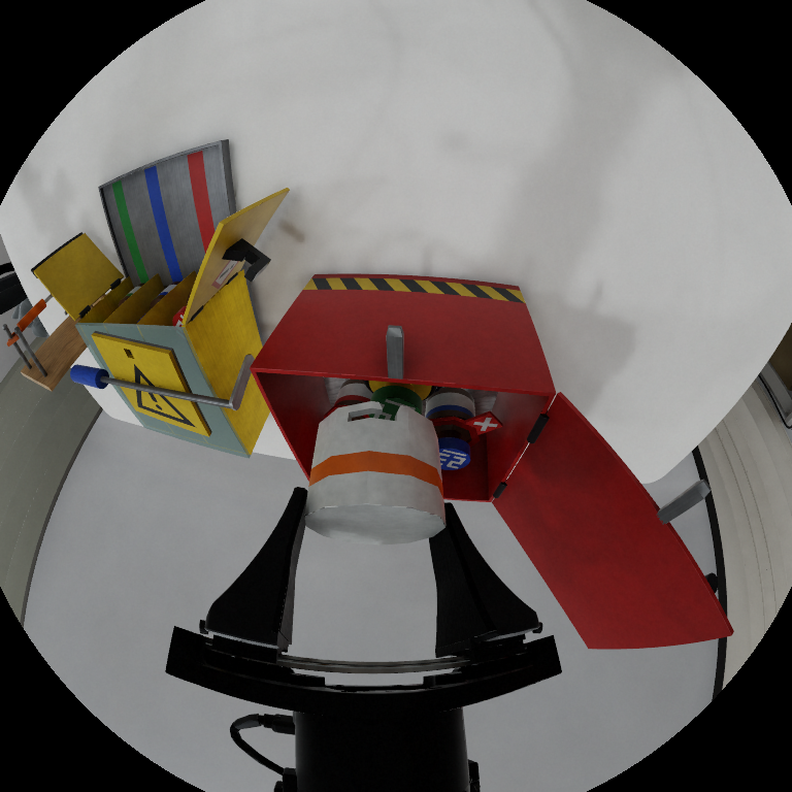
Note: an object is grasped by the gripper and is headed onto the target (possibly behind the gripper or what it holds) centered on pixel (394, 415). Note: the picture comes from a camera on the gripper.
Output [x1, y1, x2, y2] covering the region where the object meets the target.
[240, 340, 480, 580]
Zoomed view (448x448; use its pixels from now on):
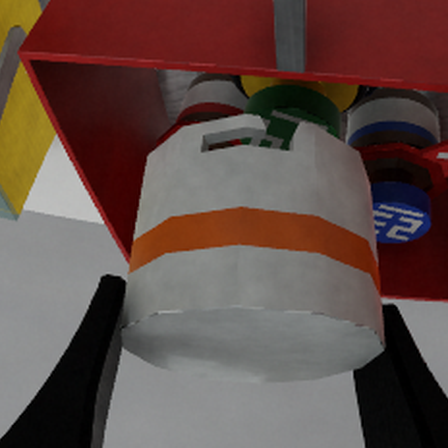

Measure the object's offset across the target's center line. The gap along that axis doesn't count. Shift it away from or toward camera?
Away

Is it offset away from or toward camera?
Toward

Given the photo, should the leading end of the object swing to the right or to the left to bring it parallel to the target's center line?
Right

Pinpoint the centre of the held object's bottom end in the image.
(256, 187)

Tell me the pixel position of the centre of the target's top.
(288, 141)

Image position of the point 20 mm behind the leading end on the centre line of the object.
(254, 250)

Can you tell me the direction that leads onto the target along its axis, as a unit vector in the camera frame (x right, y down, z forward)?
[0.13, -0.74, 0.66]

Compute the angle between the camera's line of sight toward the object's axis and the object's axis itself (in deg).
57

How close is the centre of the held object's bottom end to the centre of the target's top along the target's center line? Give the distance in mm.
26 mm

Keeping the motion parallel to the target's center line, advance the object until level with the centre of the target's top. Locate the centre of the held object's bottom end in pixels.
(270, 117)
